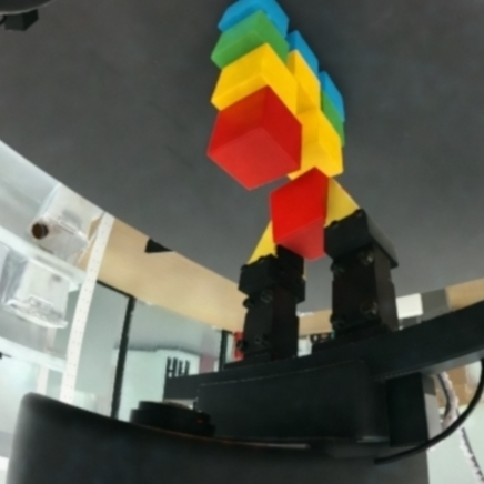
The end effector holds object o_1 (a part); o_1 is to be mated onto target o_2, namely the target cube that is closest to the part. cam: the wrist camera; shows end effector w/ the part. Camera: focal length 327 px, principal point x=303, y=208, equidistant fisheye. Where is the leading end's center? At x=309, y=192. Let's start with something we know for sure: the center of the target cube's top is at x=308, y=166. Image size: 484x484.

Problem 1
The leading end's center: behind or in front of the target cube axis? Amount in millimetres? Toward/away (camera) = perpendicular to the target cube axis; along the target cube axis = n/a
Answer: in front, 4 mm

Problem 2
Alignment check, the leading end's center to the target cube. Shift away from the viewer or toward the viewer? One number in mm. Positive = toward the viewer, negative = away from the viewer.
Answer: -4

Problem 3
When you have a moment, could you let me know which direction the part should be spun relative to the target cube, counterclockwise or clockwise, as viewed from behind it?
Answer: Clockwise

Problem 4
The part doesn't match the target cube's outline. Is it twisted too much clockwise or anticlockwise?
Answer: anticlockwise

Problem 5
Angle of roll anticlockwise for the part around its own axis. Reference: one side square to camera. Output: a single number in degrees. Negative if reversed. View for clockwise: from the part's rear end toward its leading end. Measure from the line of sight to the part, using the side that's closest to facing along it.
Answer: 32.6

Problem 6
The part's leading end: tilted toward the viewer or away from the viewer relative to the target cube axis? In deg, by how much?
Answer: away, 1.5°

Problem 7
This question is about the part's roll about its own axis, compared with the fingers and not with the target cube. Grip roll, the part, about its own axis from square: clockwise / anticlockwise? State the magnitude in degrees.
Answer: anticlockwise, 0.4°

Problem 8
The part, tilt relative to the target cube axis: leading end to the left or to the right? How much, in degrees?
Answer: left, 7.0°

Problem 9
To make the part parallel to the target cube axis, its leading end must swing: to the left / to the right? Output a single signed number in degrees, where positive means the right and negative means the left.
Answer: 7.0
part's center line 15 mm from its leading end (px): x=313, y=216
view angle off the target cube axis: 49.3°
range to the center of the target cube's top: 18.7 cm
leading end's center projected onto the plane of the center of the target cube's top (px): x=309, y=161
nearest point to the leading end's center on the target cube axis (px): x=308, y=197
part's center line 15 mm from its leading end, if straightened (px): x=309, y=216
